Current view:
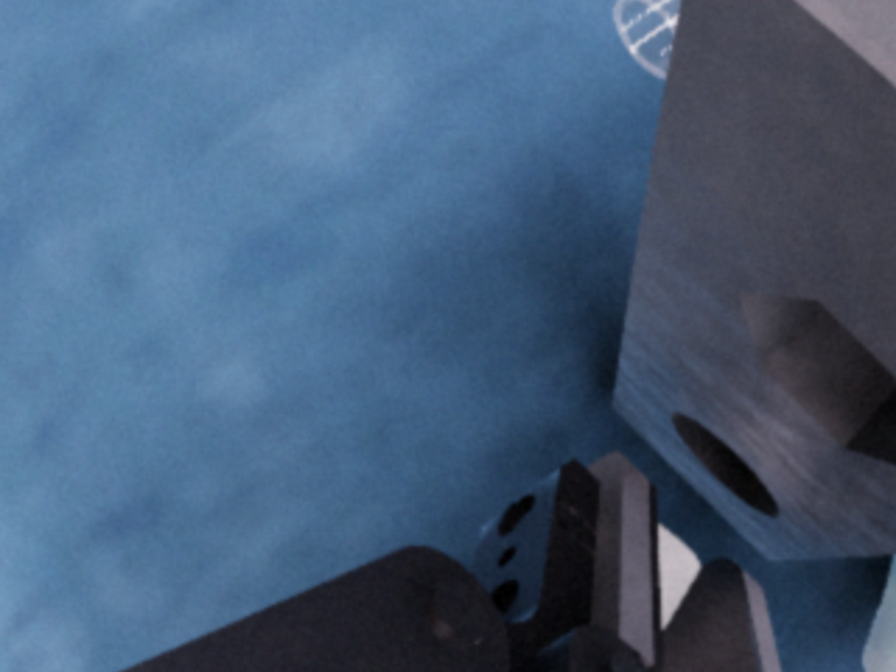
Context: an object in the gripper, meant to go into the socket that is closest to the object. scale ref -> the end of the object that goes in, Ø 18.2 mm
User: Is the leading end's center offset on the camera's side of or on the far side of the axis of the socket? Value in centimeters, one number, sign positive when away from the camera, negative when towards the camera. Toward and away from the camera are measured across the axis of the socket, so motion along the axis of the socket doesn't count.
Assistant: 0.4
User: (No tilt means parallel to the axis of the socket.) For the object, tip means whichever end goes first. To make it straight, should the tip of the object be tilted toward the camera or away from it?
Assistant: The tip should be tilted 6° toward the camera.
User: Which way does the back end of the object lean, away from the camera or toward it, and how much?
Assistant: Toward the camera, 6 degrees.
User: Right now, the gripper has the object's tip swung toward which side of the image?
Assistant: Left
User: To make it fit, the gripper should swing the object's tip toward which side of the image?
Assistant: Right
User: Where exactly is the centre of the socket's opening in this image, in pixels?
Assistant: (724, 466)
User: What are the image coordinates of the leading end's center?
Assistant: (657, 535)
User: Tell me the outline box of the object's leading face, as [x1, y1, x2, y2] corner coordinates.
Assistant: [613, 501, 702, 568]
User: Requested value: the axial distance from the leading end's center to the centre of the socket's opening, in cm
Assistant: 1.3
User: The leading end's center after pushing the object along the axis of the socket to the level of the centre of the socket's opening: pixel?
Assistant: (720, 470)
